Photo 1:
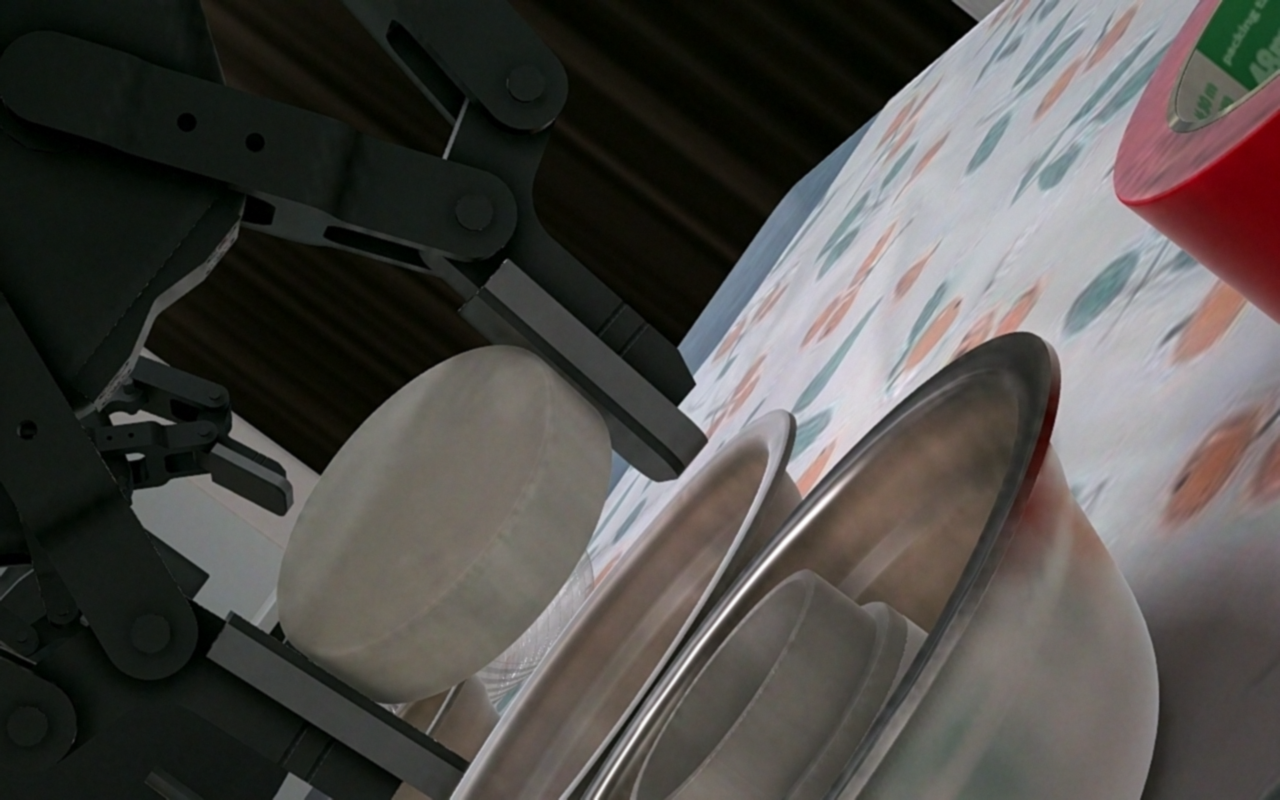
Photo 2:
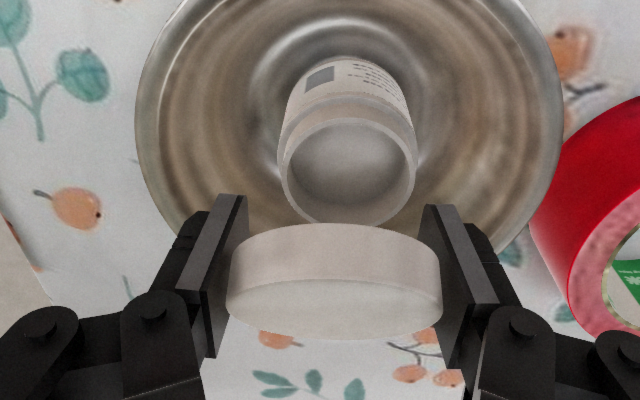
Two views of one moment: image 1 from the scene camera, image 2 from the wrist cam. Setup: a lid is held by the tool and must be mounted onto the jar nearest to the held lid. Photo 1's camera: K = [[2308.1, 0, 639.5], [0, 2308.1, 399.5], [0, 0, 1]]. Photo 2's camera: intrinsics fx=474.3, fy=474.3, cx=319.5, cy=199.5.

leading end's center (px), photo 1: (470, 544)
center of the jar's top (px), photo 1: (719, 692)
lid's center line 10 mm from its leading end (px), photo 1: (420, 503)
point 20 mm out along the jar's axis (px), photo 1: (605, 608)
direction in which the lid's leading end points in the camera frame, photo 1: [0.63, 0.58, 0.52]
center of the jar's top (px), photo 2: (347, 179)
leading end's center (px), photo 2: (334, 267)
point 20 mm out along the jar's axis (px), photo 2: (348, 216)
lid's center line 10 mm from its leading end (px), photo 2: (333, 307)
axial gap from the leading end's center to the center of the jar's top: 40.6 mm
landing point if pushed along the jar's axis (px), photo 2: (335, 180)
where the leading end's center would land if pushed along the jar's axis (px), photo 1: (705, 716)
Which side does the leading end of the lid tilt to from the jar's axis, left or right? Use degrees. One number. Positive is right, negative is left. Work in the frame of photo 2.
1
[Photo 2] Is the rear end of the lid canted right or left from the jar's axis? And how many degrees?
left, 1°
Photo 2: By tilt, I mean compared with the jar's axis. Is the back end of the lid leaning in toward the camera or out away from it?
away
